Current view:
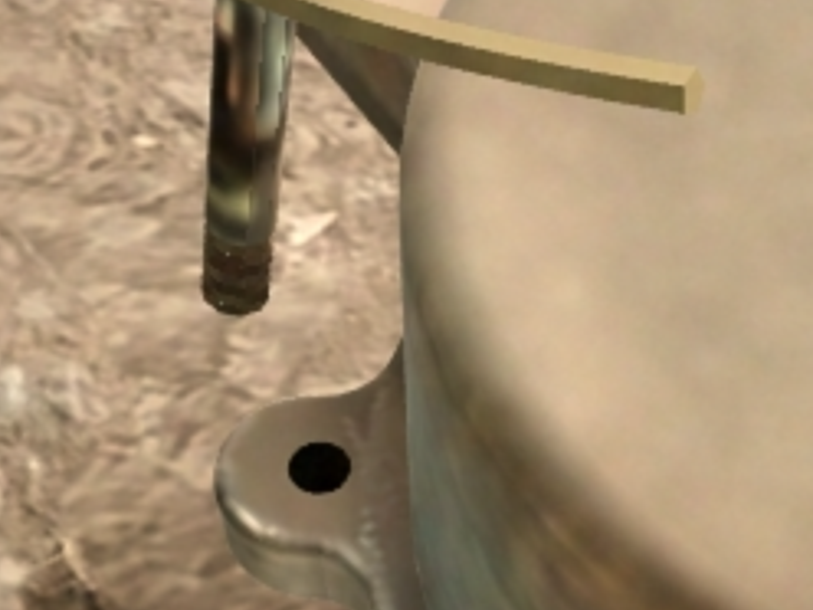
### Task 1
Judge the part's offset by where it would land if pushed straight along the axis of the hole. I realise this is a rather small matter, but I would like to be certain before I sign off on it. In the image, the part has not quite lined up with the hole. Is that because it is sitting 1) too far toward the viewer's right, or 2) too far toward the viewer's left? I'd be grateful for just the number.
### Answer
2
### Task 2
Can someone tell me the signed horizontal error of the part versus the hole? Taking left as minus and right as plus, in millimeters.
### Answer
-4.5 mm
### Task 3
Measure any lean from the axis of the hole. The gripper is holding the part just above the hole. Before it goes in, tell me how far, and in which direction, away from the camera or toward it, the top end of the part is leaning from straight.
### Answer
5 degrees, away from the camera
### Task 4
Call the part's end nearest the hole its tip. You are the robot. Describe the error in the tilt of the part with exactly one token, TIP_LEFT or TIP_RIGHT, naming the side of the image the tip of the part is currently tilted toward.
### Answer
TIP_LEFT
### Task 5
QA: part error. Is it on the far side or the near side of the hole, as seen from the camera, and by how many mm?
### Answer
Near side, 1.4 mm
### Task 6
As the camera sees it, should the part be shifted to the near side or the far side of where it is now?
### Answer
the far side
